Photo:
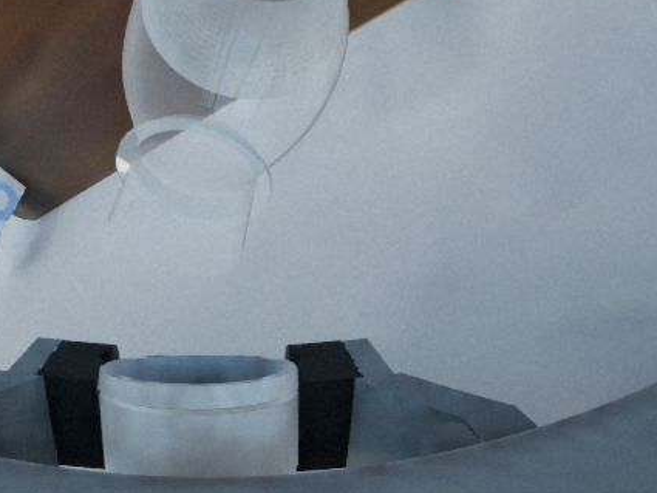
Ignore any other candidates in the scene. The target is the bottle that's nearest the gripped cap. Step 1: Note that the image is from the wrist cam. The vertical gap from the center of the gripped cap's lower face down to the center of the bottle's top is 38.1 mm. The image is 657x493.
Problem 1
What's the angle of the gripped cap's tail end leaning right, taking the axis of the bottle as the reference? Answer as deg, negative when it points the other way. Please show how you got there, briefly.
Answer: Leading end at (198, 367)
10 mm back along its center line: (199, 426)
If it were straight, that would be at (184, 426)
The difference has a component of 16.8 px right
At about 6.51 px/mm, that's 16.8 / 6.51 = 2.6 mm
Its tail end leans asin(2.6 / 10) = 15° that way, so its leading end points left
=> 15
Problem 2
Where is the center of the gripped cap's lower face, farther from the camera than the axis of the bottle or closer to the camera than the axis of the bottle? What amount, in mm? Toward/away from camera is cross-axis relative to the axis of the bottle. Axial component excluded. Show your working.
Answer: Leading end at (198, 367), bottle at (191, 183)
Gap along the axis ≈ 38.1 mm
Pushed straight on, it lands at (239, 183)
Its miss has a component of 12.1 px closer to the camera
Scale that way ≈ 3.0 px/mm
Offset = 12.1 / 3.0 = 4.0 mm
=> Closer, 4.0 mm
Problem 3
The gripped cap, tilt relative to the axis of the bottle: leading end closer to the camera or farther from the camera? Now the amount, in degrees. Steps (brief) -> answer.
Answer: If it were straight, the gripped cap would be seen about 74° from end-on
It's seen about 100° from end-on
Its tail end leans 100 - 74 = 26° farther from the camera, so its leading end points closer to the camera
=> Closer, 26°
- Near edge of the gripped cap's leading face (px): (215, 386)
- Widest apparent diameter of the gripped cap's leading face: 200 px
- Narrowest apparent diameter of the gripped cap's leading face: 33 px
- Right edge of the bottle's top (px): (268, 203)
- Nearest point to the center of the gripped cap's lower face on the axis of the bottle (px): (139, 358)
